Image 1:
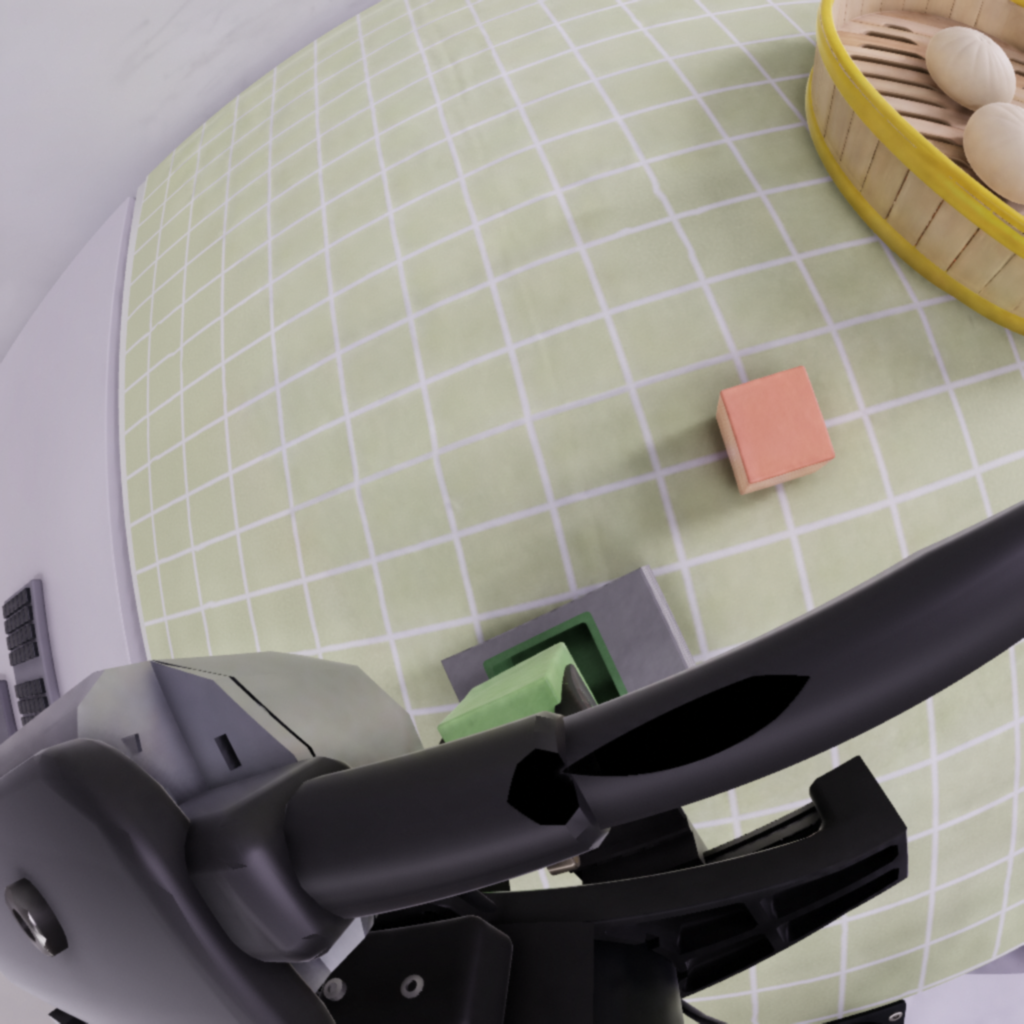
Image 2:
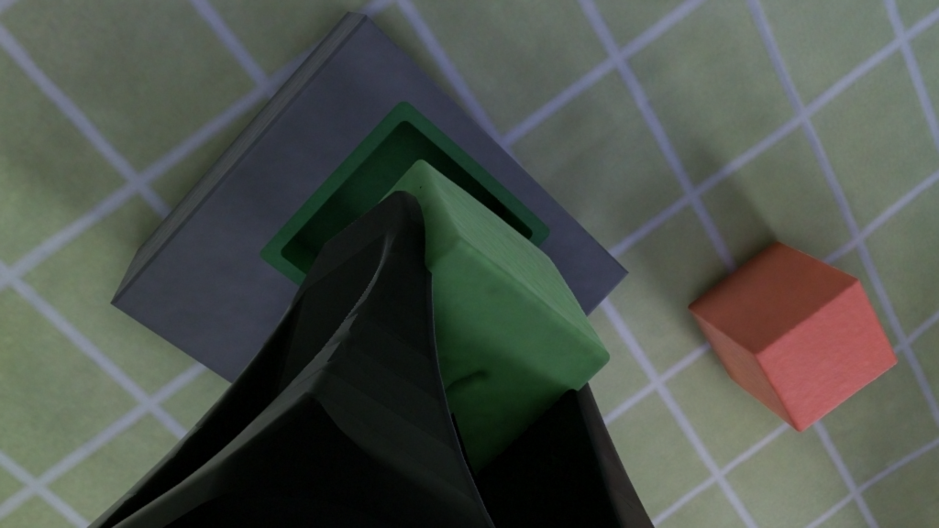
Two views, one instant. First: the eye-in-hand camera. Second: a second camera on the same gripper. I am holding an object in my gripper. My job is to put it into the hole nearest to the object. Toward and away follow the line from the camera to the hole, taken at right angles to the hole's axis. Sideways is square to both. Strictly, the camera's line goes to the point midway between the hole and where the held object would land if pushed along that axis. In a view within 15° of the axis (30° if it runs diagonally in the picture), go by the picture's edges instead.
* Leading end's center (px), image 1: [540, 710]
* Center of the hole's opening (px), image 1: [558, 693]
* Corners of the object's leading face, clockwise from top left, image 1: [469, 686], [563, 640], [614, 732], [519, 773]
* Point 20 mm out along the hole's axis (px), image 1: [543, 708]
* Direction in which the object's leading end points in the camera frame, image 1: [0.23, 0.02, 0.97]
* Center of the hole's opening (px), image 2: [411, 242]
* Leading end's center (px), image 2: [429, 275]
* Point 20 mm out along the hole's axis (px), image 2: [429, 273]
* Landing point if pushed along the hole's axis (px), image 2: [409, 241]
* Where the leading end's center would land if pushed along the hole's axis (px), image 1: [557, 693]

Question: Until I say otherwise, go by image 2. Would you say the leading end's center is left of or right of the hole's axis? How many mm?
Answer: 0 mm

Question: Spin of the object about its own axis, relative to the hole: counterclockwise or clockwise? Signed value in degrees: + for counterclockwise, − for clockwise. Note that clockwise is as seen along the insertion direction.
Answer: +2.4

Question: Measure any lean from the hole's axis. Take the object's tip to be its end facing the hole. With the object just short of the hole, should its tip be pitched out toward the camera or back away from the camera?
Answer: Back away from the camera

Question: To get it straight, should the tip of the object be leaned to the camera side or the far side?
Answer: Lean it 5.5° to the far side.

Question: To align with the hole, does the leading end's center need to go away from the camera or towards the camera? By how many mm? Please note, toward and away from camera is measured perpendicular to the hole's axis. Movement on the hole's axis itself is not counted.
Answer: 0 mm

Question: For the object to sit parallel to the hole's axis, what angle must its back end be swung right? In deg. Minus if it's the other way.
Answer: +4.1

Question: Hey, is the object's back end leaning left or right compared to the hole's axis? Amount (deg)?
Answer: Left, 4.1°

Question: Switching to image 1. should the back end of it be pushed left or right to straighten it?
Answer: left

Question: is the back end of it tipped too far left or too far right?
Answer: right

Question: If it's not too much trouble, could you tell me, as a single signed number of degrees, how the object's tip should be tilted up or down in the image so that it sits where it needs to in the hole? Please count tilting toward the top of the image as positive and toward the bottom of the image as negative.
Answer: -3.3°

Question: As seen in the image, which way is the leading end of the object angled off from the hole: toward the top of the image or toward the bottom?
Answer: top

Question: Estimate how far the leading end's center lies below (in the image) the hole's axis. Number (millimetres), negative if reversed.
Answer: 0
